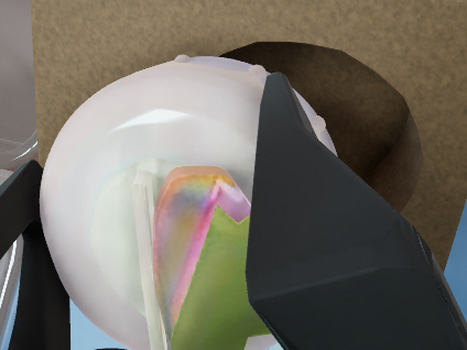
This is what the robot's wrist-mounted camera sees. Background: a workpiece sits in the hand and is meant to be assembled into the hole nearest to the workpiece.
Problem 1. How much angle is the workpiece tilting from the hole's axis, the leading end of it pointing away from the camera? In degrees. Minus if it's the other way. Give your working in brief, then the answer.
Leading end at [209, 184]
50 mm back along its center line: [148, 256]
If it were straight, that would be at [171, 331]
The difference has a component of 56.9 px closer to the camera
At about 3.69 px/mm, that's 56.9 / 3.69 = 15.4 mm
Its rear end leans asin(15.4 / 50) = 18° that way, so its leading end points farther from the camera
Answer: 18

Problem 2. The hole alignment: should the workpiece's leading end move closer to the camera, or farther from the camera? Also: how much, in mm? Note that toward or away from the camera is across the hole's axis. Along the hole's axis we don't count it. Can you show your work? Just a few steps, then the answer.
Leading end at [209, 184], hole at [284, 157]
Gap along the axis ≈ 14.0 mm
Pushed straight in, it lands at [216, 154]
Its miss has a component of 9.4 px farther from the camera
Scale that way ≈ 3.06 px/mm
Offset = 9.4 / 3.06 = 3.1 mm
Answer: closer, 3.1 mm

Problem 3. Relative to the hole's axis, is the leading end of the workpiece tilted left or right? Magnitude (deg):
right, 8°
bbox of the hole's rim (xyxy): [159, 41, 423, 256]
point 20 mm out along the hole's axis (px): [279, 203]
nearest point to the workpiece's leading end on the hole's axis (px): [281, 188]
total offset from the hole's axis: 18.3 mm
